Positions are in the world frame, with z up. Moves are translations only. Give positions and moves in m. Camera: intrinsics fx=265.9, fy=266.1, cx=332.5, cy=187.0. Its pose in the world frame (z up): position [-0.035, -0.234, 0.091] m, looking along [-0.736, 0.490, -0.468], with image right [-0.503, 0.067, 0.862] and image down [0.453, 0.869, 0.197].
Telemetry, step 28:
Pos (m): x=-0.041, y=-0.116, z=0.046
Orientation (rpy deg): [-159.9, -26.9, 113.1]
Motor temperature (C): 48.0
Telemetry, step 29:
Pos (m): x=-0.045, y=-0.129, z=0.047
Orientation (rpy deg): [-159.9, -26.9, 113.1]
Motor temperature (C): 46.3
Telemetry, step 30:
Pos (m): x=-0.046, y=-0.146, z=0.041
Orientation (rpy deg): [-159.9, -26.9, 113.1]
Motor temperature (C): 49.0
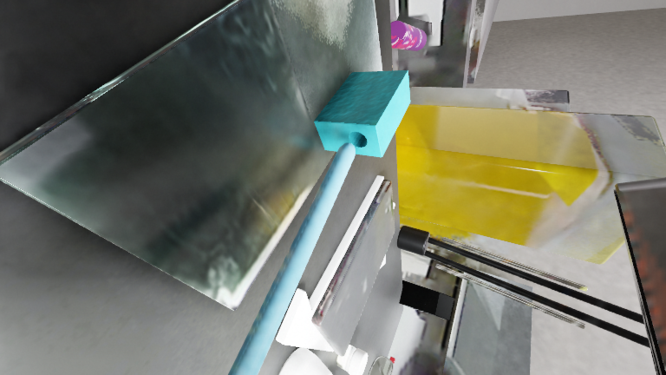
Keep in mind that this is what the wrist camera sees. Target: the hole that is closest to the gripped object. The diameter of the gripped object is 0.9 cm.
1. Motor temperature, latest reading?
49.0 C

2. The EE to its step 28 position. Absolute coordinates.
x=-0.041, y=-0.116, z=0.046

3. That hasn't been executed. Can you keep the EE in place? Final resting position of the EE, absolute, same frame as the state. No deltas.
x=-0.046, y=-0.146, z=0.041

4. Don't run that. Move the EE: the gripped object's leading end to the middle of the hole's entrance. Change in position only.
x=-0.006, y=-0.003, z=0.002
